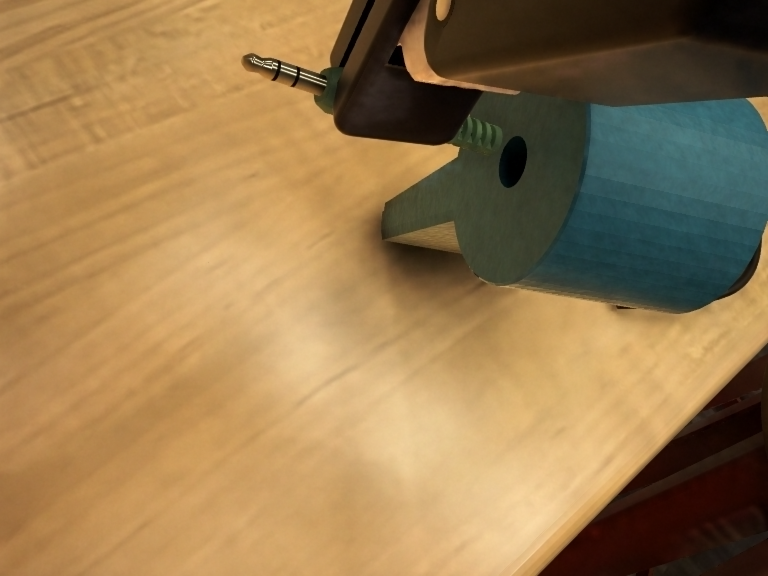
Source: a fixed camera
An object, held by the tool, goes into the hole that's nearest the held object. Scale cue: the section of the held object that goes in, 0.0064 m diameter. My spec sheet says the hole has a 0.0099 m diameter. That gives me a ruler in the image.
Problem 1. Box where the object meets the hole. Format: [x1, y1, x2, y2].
[420, 50, 560, 190]
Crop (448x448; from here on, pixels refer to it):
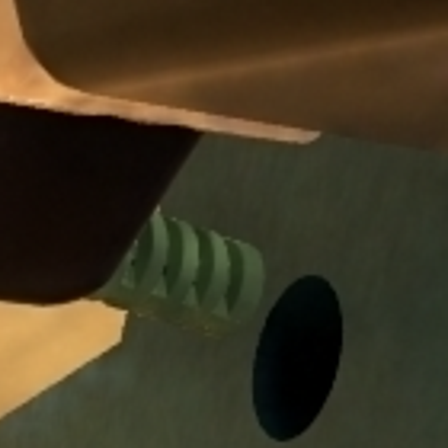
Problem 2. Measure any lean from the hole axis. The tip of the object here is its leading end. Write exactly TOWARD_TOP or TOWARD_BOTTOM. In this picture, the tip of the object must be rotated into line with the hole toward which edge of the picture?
TOWARD_TOP
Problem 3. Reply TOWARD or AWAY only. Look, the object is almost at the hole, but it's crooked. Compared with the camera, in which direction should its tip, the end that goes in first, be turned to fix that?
TOWARD
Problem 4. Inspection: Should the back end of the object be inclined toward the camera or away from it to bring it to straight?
The back end should be inclined 5° away from the camera.
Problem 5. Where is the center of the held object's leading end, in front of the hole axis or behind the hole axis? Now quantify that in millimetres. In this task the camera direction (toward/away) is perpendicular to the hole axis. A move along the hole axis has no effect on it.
0.2 mm in front
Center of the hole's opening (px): x=296, y=358
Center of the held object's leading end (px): x=235, y=292
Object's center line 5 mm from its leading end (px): x=166, y=270
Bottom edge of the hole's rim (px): x=276, y=440
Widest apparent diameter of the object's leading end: 99 px
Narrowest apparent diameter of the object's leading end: 54 px
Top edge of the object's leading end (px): x=249, y=244
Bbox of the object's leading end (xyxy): [205, 244, 265, 340]
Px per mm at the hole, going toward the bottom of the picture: 17.1
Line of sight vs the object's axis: 56 deg
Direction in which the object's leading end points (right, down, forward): [0.85, 0.19, 0.50]
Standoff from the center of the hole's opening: 5.1 mm
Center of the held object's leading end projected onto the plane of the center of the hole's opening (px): x=309, y=309
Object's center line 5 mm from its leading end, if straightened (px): x=160, y=275
